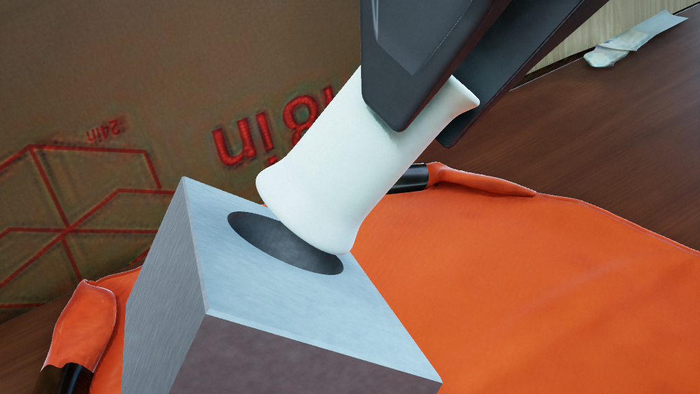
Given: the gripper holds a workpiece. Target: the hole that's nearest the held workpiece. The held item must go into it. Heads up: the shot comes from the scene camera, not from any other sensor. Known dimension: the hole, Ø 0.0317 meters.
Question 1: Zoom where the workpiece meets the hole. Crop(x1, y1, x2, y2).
crop(180, 0, 500, 320)
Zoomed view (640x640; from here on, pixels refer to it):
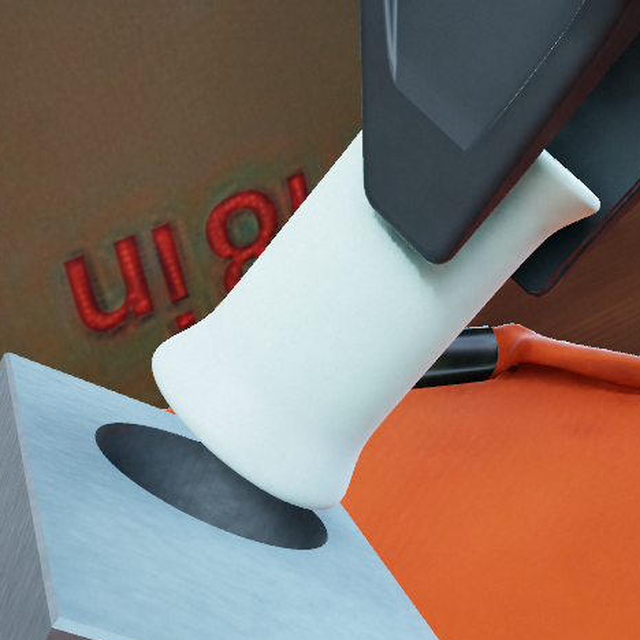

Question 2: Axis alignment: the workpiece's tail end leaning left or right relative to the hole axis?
right

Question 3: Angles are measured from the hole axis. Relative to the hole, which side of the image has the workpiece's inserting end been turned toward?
Left

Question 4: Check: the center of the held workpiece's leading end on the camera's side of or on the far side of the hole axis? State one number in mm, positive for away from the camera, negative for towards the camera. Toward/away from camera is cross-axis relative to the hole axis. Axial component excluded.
+0.3

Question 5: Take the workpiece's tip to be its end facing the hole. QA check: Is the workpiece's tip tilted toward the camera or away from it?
The tip is tilted 6° away from the camera.

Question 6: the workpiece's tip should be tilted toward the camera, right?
yes

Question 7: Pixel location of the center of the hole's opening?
[213, 483]

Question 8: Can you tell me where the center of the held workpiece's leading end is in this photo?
[244, 430]

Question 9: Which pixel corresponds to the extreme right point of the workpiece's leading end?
[336, 503]

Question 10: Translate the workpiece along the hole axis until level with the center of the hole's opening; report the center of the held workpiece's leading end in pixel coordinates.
[218, 484]
